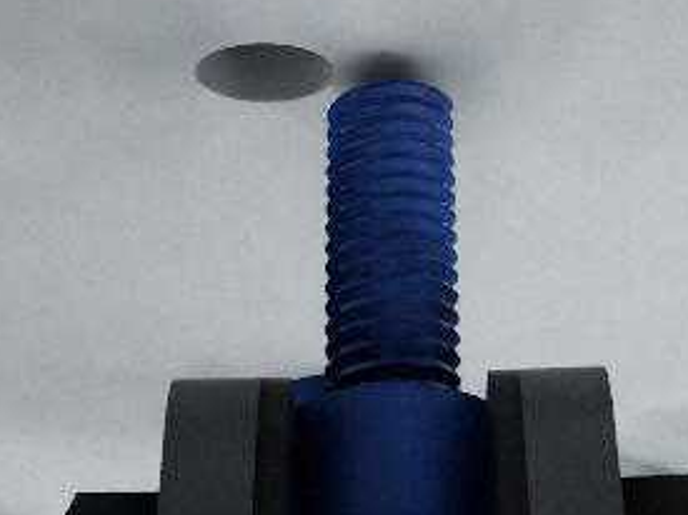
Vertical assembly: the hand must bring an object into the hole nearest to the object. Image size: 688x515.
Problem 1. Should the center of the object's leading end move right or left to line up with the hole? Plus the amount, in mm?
left, 8.2 mm
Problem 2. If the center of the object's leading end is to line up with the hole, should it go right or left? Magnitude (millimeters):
left, 8.2 mm
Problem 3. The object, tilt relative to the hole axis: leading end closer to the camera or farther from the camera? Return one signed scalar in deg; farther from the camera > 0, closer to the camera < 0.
2
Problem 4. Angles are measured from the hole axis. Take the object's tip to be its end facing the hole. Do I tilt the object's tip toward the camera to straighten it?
Yes.
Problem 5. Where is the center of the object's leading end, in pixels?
(390, 104)
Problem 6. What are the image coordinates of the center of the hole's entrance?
(264, 75)
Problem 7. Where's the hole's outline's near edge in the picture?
(263, 45)
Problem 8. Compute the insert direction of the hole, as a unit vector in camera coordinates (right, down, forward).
[-0.03, -0.83, 0.56]
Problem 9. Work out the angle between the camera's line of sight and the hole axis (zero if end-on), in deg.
65 degrees
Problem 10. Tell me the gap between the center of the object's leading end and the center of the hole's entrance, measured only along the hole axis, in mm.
2.3 mm
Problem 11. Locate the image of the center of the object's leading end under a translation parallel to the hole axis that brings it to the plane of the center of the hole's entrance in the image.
(389, 72)
